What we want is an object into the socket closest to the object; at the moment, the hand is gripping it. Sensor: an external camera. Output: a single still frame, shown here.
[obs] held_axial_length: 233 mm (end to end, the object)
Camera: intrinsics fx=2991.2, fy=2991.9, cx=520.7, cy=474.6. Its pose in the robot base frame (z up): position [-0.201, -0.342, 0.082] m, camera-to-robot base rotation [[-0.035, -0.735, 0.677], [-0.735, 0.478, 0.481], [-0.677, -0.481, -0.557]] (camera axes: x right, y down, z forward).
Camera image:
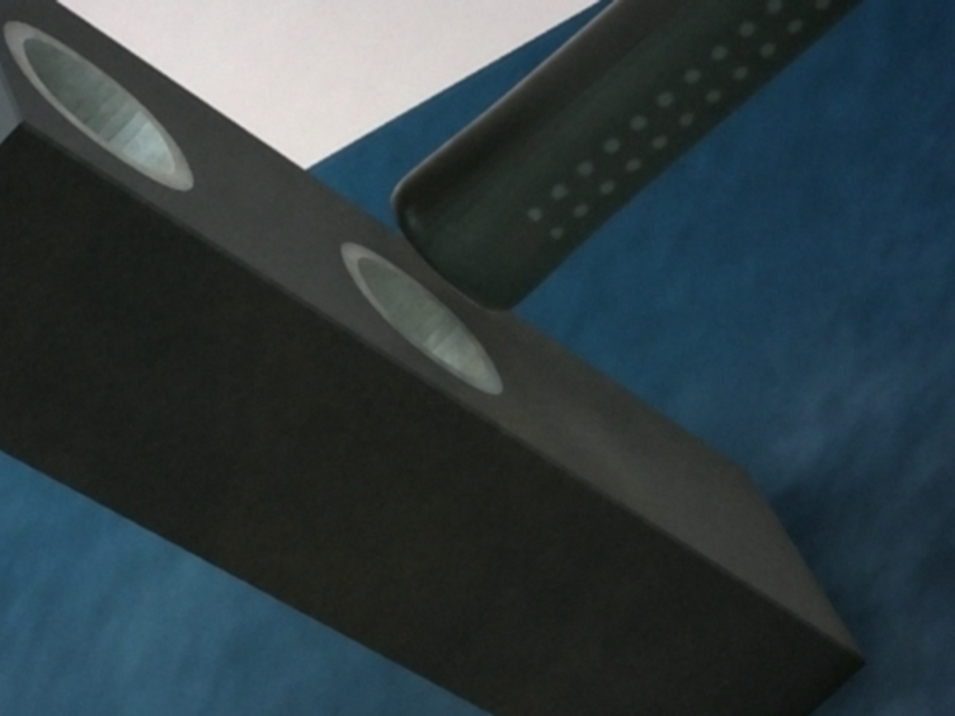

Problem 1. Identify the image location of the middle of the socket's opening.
(422, 318)
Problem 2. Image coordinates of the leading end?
(441, 258)
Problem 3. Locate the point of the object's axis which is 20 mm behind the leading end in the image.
(551, 163)
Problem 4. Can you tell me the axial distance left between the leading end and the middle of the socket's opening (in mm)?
8.0 mm
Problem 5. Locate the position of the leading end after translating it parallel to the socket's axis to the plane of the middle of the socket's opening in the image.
(400, 299)
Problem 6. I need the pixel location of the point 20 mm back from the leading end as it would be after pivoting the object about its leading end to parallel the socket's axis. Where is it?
(544, 154)
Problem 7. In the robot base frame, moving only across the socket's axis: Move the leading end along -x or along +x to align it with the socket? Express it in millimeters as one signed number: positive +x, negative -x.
-0.9
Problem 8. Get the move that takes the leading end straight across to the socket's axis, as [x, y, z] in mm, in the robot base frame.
[-0.9, -0.3, -4.0]
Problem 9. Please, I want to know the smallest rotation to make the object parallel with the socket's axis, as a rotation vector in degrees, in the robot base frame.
[-3, -1, 2]
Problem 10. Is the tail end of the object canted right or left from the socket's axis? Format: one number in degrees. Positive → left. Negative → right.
-4
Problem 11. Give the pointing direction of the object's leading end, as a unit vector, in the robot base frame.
[-0.25, 0.97, 0.06]
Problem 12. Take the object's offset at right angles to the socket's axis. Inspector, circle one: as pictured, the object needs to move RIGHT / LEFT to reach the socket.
Right
